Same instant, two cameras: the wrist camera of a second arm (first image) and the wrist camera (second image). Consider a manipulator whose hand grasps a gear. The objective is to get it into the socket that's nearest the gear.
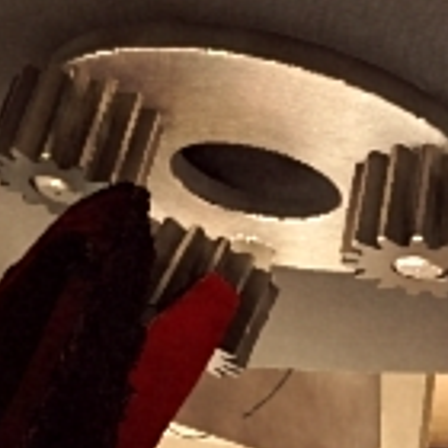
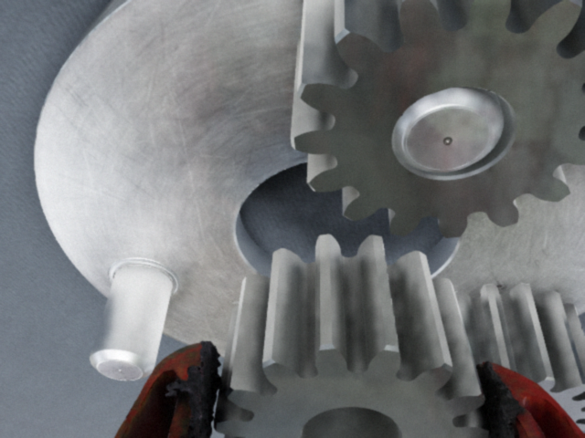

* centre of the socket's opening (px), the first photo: [254, 185]
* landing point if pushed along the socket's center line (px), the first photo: [230, 178]
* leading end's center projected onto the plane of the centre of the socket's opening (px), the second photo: [343, 218]
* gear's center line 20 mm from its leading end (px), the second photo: [349, 410]
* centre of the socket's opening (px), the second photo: [346, 239]
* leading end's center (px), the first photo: [209, 261]
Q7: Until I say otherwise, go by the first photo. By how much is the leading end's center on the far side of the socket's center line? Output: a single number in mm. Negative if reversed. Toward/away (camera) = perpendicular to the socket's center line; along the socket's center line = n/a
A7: -0.8
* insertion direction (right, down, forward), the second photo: [0.05, -0.75, 0.66]
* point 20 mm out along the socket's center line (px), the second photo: [347, 315]
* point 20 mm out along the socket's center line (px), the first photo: [239, 249]
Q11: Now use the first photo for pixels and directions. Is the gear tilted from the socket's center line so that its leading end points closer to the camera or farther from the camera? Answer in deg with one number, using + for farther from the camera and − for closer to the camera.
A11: 4.3
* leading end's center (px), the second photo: [344, 320]
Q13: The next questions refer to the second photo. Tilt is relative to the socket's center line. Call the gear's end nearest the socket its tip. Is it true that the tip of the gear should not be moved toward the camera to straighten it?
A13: No
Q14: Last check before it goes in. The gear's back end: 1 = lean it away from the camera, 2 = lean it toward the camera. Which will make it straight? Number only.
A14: 1
